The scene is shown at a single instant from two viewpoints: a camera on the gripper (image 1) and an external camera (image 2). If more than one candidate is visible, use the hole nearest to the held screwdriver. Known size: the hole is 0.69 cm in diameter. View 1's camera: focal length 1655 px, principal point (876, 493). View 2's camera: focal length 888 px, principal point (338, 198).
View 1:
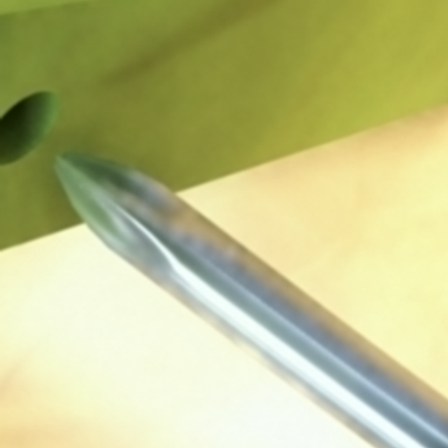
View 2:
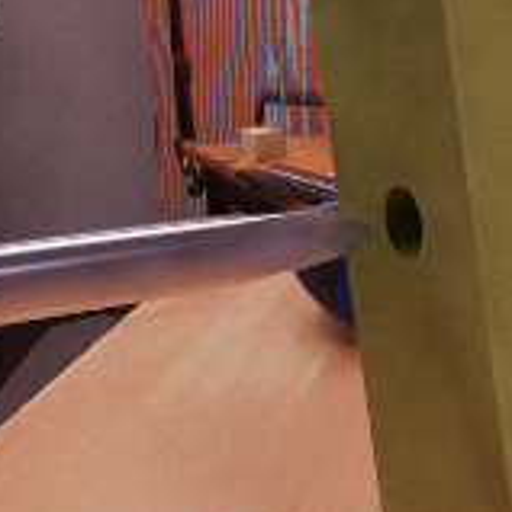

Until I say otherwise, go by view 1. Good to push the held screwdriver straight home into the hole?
No. Tilt the held screwdriver's rear end 2° down in the image and 3° away from the camera, pivoting on its leading end. Then guide it straight in.
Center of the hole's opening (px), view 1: (23, 128)
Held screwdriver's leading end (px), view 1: (60, 159)
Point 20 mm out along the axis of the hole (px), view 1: (236, 302)
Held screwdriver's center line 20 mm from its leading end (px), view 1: (276, 321)
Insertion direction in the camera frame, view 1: [-0.77, -0.64, -0.04]
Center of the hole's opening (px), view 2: (402, 222)
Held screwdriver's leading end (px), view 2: (370, 230)
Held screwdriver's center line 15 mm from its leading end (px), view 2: (215, 253)
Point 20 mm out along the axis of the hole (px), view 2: (193, 257)
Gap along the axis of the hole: 3.4 mm
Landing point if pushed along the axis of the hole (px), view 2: (402, 225)
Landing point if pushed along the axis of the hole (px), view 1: (24, 130)
